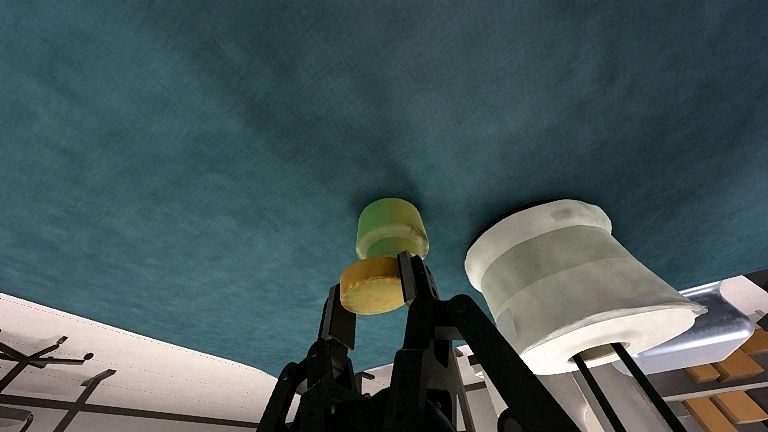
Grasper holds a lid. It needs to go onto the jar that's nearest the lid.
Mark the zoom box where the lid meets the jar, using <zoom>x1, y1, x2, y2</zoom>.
<zoom>290, 220, 450, 380</zoom>
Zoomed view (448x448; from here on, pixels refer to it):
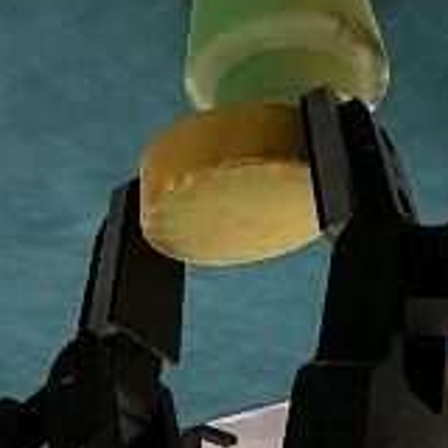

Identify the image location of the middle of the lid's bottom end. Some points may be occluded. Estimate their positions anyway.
(238, 161)

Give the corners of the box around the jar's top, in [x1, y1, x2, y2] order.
[213, 86, 372, 182]

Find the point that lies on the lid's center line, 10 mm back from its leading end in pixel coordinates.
(244, 199)

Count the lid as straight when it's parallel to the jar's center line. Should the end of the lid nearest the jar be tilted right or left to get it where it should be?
right

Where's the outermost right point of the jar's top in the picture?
(372, 132)

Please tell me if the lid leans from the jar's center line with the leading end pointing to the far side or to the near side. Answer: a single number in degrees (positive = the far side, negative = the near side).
-3

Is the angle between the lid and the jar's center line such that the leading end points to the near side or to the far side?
Near side

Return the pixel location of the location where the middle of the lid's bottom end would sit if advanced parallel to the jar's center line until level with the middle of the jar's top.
(237, 122)

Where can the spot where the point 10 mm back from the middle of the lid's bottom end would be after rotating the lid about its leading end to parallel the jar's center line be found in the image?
(239, 198)

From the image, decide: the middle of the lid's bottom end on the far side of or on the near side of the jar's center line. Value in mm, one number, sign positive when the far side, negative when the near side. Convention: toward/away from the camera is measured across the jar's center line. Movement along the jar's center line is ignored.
-8

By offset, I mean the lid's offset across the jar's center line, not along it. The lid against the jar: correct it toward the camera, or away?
away

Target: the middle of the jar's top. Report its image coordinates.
(292, 138)

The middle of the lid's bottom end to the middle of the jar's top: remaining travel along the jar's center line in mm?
11 mm
